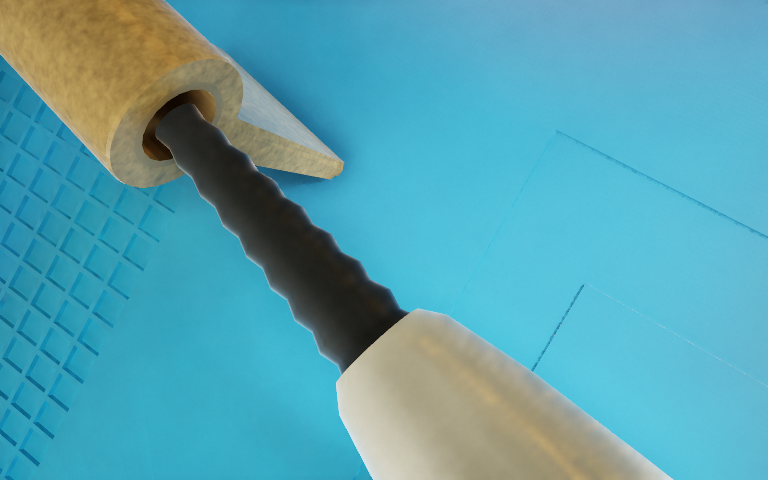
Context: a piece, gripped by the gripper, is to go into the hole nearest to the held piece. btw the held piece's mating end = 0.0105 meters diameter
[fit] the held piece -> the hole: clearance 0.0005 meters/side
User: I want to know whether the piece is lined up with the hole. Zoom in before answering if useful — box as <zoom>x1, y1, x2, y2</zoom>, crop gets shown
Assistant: <zoom>50, 0, 390, 340</zoom>
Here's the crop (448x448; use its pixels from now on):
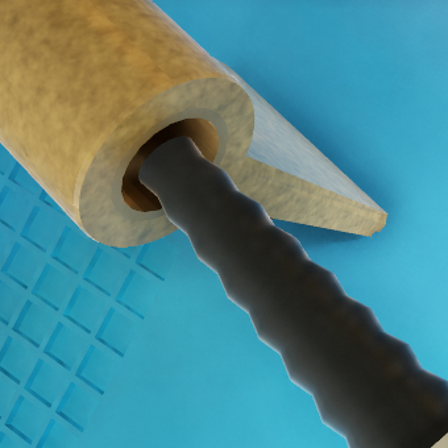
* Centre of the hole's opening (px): (171, 165)
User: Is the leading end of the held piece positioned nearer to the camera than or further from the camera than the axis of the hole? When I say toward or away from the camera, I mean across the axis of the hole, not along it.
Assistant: Nearer
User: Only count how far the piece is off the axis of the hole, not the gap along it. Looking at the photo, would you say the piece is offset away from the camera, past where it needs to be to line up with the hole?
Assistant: No
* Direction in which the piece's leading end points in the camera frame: [-0.67, -0.72, 0.19]
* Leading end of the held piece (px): (166, 160)
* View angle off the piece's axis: 63 degrees
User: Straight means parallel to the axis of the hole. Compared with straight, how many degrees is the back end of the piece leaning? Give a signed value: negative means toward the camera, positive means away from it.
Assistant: +7°
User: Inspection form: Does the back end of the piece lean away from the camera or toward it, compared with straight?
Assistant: The back end leans 7° away from the camera.
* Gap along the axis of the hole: 1.1 mm
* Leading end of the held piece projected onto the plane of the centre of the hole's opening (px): (159, 153)
